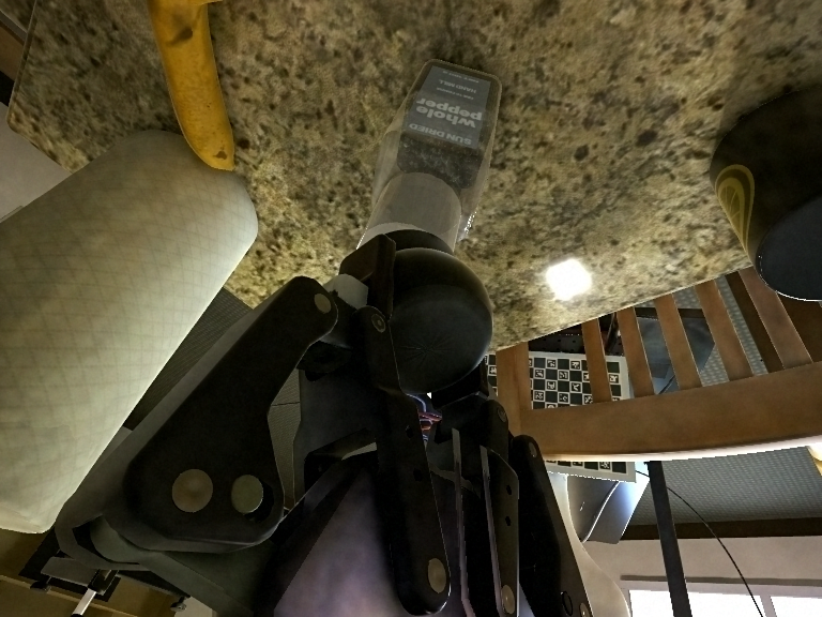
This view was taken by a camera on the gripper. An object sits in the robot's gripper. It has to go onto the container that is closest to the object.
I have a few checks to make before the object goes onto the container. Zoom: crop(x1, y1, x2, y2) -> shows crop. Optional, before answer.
crop(290, 170, 560, 440)
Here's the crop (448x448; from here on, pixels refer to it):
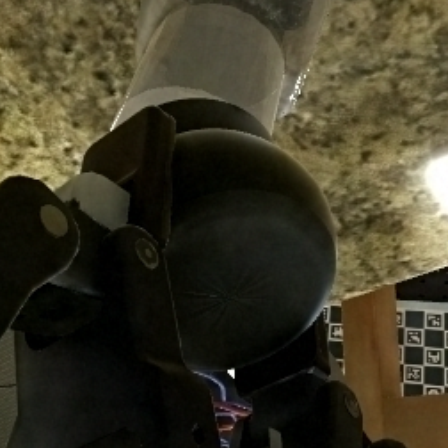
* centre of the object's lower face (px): (188, 186)
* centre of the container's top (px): (186, 153)
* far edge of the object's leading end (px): (172, 263)
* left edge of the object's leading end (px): (94, 171)
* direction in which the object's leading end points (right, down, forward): [-0.21, -0.56, 0.80]
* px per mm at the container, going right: 3.8
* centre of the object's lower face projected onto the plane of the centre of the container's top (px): (199, 150)
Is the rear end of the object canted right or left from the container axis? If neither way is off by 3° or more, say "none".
right
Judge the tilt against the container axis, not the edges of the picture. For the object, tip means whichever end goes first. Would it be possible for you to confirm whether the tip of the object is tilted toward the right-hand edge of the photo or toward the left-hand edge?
It is tilted toward the left-hand edge.
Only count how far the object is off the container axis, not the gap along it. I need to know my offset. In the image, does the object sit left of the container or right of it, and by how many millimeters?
Right of it, 3.1 mm
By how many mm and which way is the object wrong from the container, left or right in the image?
3.1 mm right
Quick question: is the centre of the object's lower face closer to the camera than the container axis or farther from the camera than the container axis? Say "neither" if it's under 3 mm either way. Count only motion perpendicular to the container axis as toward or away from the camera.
neither
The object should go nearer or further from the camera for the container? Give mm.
Further, 2.3 mm.
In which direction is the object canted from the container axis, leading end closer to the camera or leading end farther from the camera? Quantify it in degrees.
18° farther
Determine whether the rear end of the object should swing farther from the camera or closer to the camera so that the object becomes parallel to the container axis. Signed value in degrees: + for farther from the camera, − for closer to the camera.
18
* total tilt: 26°
